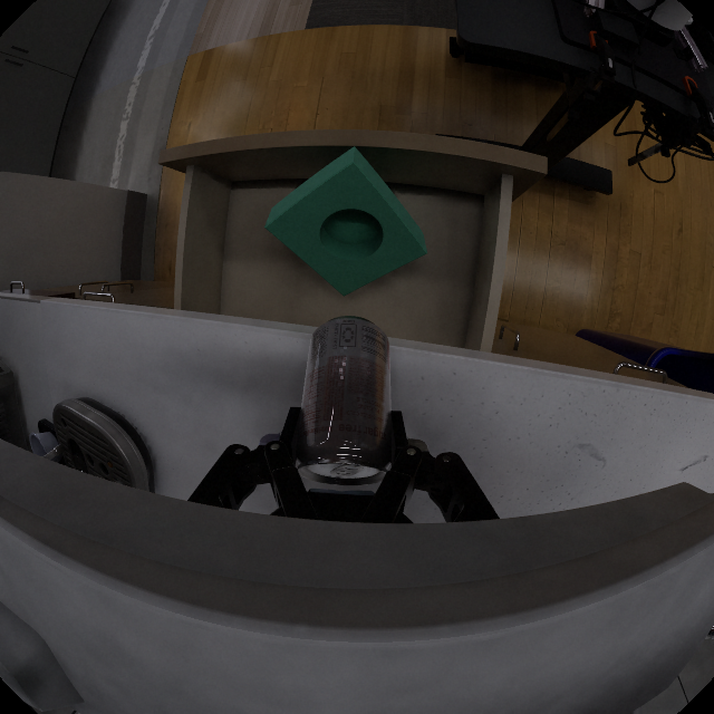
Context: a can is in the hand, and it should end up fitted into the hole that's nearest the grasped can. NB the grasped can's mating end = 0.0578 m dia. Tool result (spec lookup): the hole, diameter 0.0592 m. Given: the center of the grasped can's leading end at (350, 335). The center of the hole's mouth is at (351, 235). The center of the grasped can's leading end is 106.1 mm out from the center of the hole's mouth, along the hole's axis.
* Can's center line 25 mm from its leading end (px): (348, 363)
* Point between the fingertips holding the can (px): (345, 417)
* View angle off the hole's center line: 35.2°
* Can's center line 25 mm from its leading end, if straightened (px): (349, 364)
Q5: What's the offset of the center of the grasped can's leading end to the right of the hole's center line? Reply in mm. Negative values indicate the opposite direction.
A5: 2.9
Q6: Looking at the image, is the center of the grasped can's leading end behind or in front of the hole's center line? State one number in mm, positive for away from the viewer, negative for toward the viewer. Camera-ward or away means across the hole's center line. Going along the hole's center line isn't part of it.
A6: 15.1
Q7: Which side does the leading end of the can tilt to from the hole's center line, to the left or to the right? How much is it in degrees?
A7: 0.8° right
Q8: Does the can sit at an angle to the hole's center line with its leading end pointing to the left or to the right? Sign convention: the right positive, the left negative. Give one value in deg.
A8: 0.8
